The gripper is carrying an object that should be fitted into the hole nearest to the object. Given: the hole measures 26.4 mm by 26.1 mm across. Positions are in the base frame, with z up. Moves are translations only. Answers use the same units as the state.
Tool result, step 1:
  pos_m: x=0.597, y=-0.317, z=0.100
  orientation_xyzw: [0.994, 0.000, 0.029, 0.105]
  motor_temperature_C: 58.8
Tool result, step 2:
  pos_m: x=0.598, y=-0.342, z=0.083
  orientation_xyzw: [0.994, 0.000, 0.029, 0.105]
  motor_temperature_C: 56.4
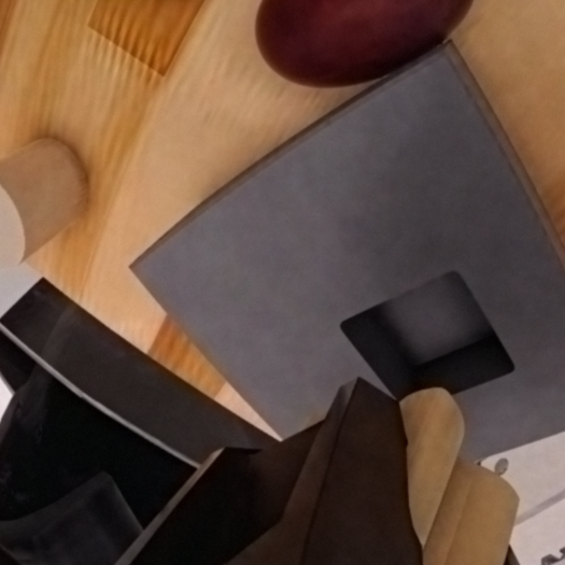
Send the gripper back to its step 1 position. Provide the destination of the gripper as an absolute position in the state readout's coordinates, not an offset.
x=0.597, y=-0.317, z=0.100
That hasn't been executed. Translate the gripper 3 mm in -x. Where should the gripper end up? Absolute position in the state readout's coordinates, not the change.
x=0.595, y=-0.342, z=0.083
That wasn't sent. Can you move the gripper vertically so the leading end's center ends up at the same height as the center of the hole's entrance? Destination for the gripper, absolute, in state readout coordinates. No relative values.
x=0.598, y=-0.342, z=0.051
